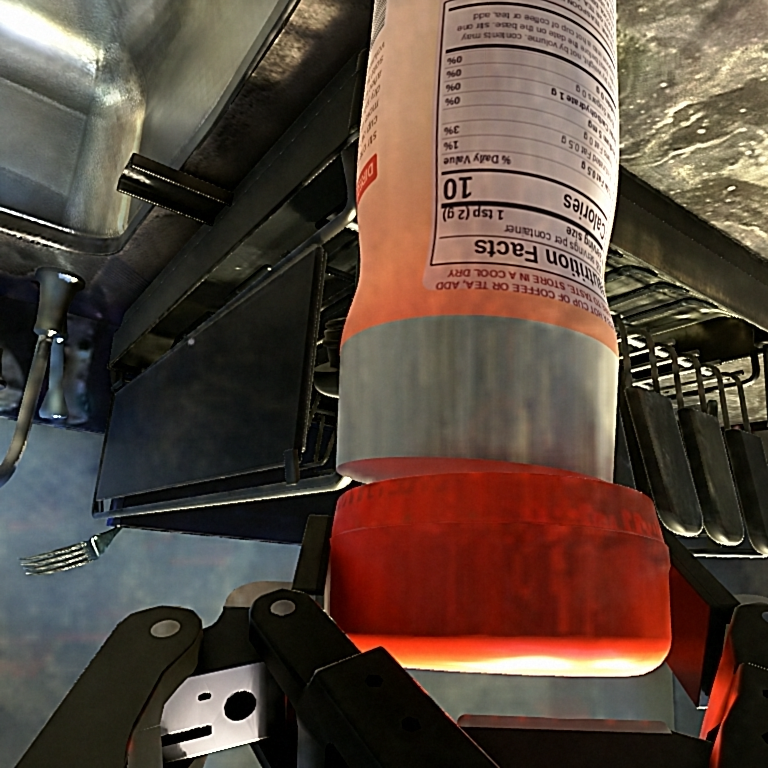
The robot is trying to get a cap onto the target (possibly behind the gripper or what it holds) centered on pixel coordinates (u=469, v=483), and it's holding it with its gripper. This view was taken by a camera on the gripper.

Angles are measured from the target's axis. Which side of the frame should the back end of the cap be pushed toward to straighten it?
Left

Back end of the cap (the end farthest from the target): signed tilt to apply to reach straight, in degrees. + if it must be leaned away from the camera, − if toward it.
4°

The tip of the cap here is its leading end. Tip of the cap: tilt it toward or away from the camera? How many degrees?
Toward, 4°

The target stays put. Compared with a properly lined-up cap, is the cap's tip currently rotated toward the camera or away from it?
The tip is rotated 4° away from the camera.

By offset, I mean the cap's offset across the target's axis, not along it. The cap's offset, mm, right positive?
5.0 mm

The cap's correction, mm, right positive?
-5.0 mm

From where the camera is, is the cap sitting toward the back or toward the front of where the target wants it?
front

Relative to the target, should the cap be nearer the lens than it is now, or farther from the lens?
Farther

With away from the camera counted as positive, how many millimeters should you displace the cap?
4.6 mm
